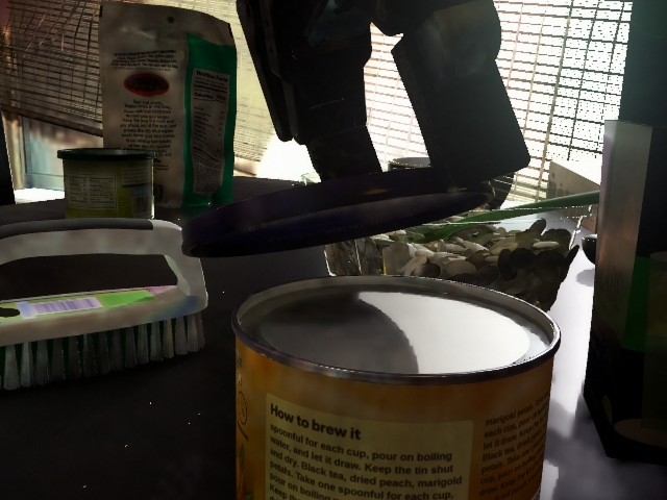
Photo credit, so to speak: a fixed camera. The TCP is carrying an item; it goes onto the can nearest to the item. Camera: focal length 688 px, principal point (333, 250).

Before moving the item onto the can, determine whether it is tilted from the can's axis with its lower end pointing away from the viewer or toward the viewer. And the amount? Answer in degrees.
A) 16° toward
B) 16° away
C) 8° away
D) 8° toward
A
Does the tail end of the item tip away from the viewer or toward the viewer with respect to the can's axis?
away
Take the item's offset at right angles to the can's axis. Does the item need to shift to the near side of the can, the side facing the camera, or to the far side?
near
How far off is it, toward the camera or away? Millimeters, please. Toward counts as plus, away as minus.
-16.8 mm
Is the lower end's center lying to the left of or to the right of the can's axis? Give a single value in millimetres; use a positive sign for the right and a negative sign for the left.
-16.0
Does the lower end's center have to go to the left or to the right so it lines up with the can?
right
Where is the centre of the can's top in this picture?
(393, 313)
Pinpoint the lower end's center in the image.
(339, 229)
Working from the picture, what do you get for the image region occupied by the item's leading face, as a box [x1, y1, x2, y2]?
[183, 191, 495, 258]
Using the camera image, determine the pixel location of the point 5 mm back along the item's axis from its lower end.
(336, 212)
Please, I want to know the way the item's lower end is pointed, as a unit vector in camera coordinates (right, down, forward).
[0.18, 0.98, -0.08]
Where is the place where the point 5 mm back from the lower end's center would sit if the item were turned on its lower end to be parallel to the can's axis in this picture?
(339, 212)
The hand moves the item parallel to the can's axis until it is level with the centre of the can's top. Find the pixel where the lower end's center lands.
(337, 293)
